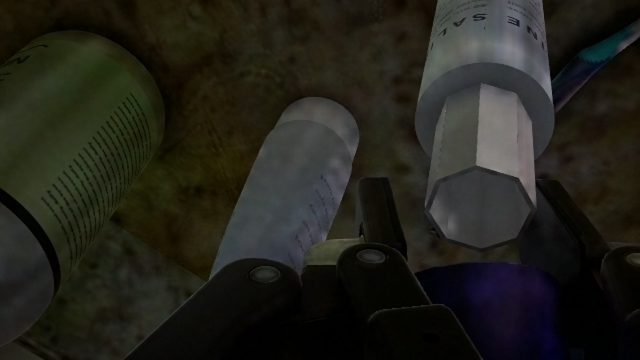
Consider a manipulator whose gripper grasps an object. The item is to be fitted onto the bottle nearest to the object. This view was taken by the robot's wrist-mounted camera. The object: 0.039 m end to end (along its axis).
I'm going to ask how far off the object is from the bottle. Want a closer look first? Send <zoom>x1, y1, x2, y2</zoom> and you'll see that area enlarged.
<zoom>370, 80, 640, 350</zoom>
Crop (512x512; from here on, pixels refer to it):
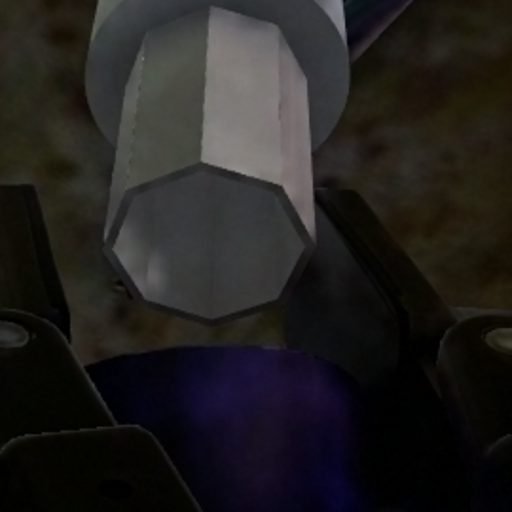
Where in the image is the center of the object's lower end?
(195, 403)
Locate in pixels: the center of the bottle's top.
(207, 248)
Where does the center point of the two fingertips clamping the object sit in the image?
(159, 252)
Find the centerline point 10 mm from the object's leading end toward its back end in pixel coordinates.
(203, 492)
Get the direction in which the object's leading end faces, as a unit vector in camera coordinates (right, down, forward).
[0.02, -0.87, 0.48]
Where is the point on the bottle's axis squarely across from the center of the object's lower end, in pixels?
(203, 330)
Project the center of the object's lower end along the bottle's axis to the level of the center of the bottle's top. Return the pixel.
(199, 318)
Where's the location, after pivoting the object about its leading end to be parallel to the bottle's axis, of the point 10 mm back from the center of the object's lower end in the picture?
(191, 470)
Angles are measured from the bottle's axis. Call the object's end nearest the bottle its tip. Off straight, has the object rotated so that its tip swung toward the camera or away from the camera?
Toward the camera
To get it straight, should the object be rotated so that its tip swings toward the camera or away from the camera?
Away from the camera
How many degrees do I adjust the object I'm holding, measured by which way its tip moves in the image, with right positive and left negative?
8°
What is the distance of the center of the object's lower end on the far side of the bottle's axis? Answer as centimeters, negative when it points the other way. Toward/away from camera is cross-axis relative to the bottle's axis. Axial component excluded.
+1.07
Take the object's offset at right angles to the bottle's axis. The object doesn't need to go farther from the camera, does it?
No, it doesn't.
